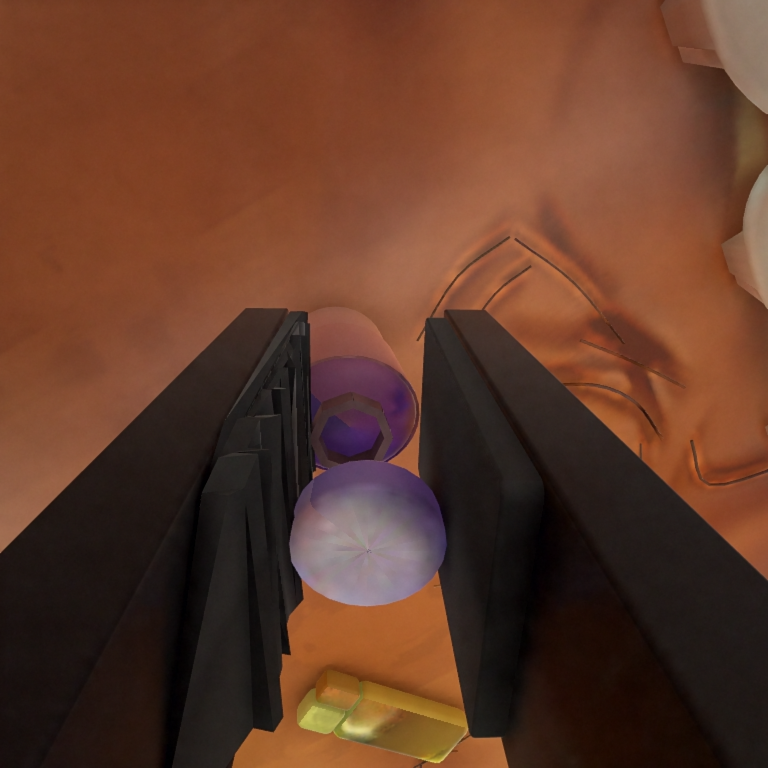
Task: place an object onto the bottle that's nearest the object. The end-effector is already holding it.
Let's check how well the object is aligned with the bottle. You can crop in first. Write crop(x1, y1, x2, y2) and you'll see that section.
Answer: crop(220, 320, 530, 630)
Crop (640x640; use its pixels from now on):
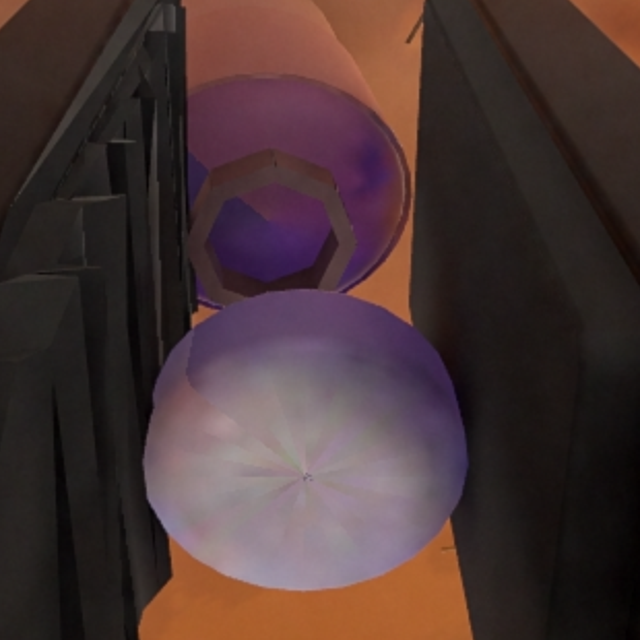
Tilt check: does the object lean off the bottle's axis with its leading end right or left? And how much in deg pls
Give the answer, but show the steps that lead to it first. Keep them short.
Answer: Leading end at (304, 403)
10 mm back along its center line: (307, 508)
If it were straight, that would be at (324, 517)
The difference has a component of 15.8 px left
At about 19.68 px/mm, that's 15.8 / 19.68 = 0.8 mm
Its tail end leans asin(0.8 / 10) = 5° that way, so its leading end points right
=> right, 5°
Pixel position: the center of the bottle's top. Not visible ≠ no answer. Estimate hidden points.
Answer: (272, 245)
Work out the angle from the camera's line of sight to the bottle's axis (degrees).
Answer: 27°
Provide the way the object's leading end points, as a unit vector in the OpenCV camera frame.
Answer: [-0.04, -0.28, 0.96]
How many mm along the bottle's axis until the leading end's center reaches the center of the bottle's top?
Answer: 21.0 mm
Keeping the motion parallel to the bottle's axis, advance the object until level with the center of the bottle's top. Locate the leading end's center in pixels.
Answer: (277, 247)
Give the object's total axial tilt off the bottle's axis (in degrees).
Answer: 6°
